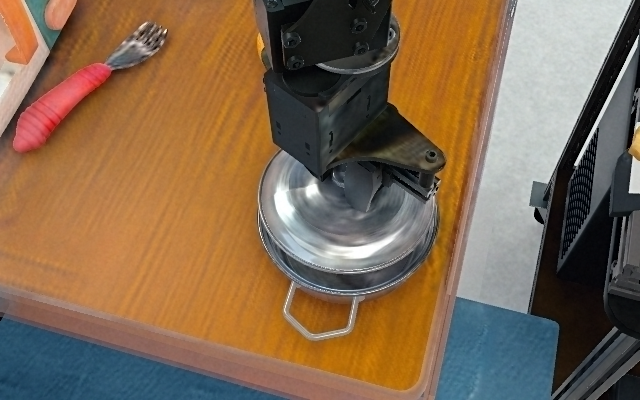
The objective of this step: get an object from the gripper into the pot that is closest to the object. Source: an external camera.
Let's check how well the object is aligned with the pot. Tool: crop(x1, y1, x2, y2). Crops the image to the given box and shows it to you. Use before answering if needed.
crop(210, 90, 520, 400)
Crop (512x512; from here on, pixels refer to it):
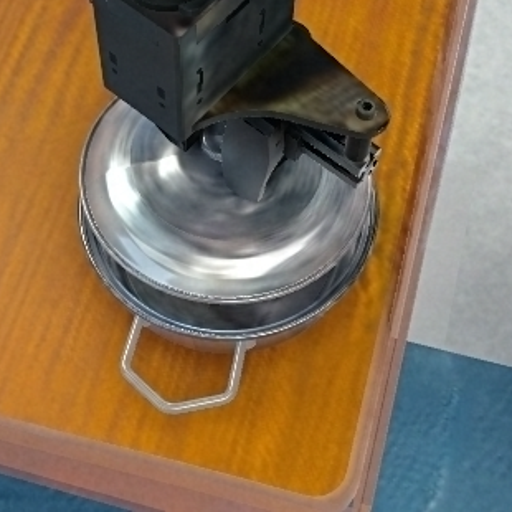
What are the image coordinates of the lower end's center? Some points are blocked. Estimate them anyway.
(227, 176)
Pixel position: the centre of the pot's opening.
(227, 200)
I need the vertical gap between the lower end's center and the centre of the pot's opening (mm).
8.6
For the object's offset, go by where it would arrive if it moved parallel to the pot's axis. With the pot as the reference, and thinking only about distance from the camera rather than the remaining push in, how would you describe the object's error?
Further from the camera than the target
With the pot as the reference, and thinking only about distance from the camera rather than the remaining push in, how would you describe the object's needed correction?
Closer to the camera
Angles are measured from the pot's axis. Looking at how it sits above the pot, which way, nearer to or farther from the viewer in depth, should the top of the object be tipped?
Toward the viewer
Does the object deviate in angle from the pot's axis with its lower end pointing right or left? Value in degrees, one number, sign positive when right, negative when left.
-2
